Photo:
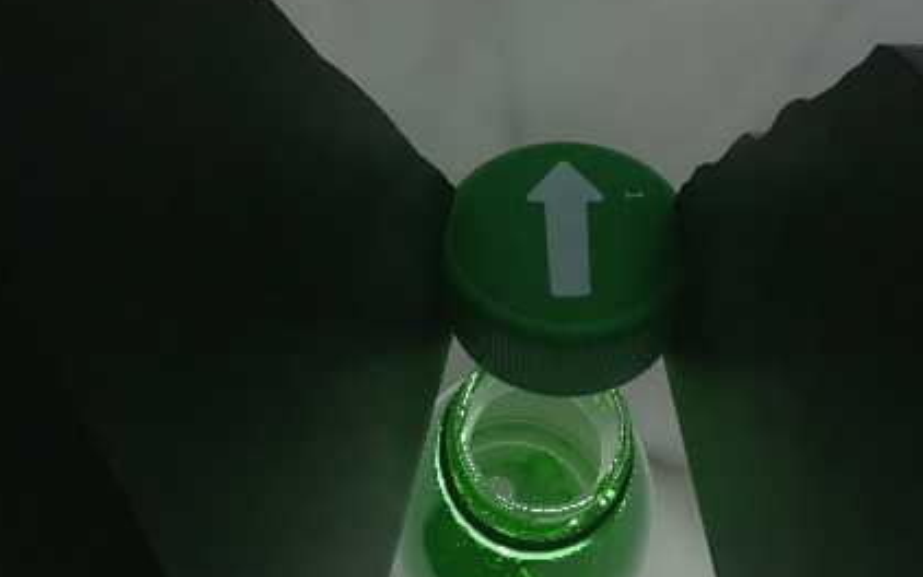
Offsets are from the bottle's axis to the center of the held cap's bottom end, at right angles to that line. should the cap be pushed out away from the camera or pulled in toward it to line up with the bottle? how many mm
pulled in toward the camera, 11.8 mm
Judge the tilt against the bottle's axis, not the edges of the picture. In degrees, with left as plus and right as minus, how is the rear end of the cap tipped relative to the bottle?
+6°
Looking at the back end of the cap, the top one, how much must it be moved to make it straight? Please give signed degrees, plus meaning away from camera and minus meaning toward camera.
-8°
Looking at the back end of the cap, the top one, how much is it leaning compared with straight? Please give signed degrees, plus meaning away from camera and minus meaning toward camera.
+8°
